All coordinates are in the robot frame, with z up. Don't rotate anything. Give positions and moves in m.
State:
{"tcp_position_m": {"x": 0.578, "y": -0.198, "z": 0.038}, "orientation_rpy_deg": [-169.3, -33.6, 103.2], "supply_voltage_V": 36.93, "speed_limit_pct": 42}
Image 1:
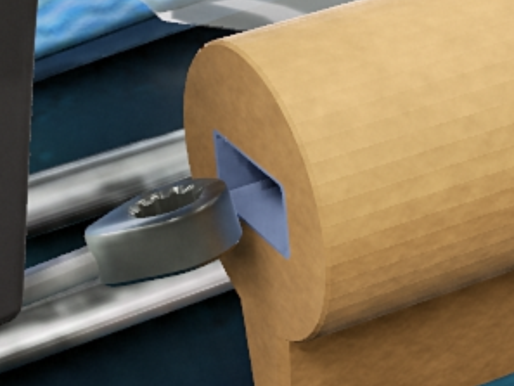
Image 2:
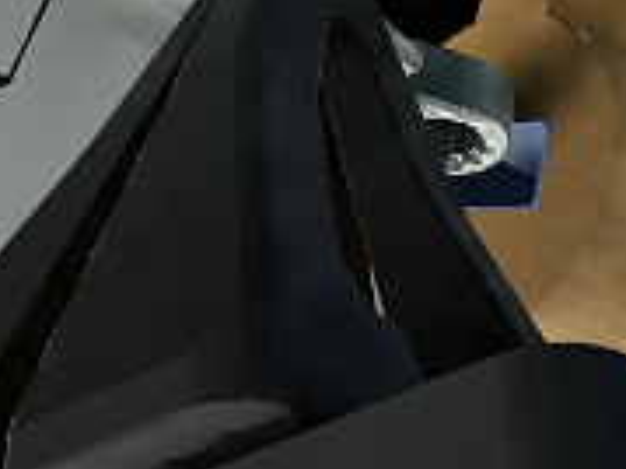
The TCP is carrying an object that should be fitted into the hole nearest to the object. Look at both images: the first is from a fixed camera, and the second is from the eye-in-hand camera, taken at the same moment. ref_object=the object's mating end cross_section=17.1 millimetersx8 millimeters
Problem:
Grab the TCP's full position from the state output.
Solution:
{"x": 0.578, "y": -0.198, "z": 0.038}
